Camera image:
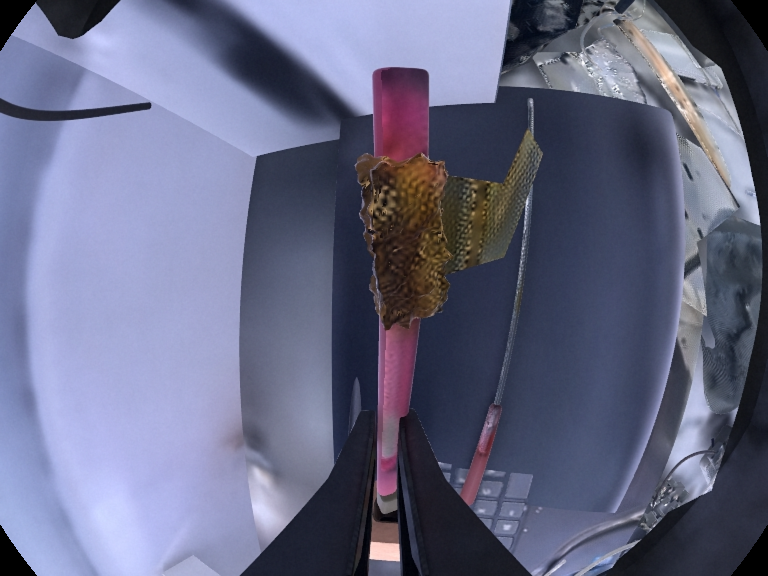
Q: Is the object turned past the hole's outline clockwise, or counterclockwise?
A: counterclockwise

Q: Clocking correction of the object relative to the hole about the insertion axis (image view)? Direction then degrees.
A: CW 27.4 deg

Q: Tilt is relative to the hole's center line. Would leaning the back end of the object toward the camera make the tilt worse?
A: Yes

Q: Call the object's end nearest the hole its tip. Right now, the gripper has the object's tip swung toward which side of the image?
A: Left
